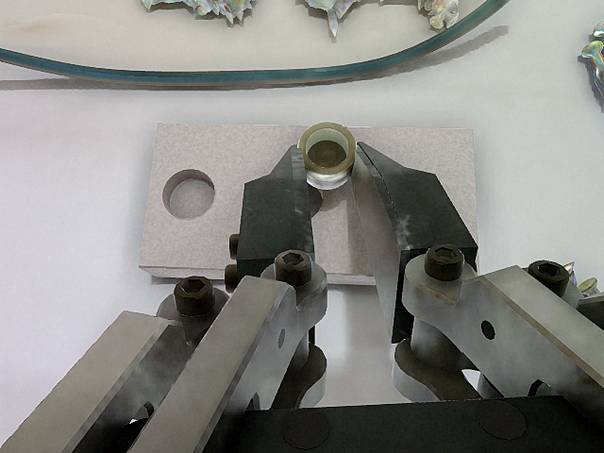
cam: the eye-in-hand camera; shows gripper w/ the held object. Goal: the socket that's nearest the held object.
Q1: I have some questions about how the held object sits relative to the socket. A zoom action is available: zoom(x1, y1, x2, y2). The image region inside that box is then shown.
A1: zoom(230, 80, 420, 270)
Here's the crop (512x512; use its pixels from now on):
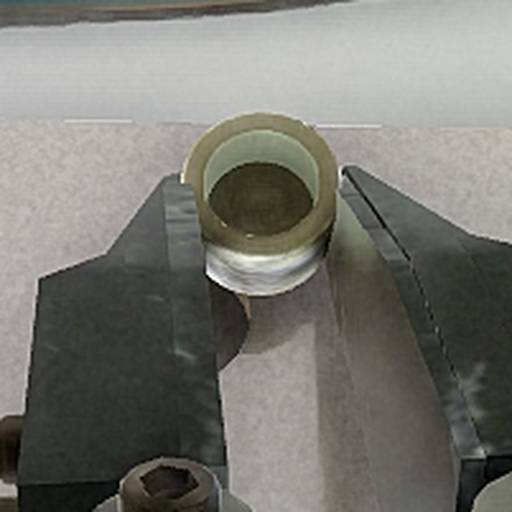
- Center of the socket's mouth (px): (177, 315)
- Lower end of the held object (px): (259, 233)
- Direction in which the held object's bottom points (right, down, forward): [0.03, 0.29, 0.96]
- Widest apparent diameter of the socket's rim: 146 px
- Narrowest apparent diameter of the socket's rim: 137 px
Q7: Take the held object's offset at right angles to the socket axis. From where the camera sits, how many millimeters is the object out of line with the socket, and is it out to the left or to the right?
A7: 9.2 mm, to the right
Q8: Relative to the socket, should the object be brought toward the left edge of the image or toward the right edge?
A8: It should be brought toward the left edge.
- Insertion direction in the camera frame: [0.05, 0.27, 0.96]
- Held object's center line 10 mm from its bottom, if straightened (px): (258, 192)
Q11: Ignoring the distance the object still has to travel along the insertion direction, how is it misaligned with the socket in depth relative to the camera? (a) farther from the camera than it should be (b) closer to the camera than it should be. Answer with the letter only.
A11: a
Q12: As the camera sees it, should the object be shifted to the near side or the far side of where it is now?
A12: the near side
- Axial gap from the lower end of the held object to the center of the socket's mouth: 9.5 mm
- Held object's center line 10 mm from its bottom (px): (261, 190)
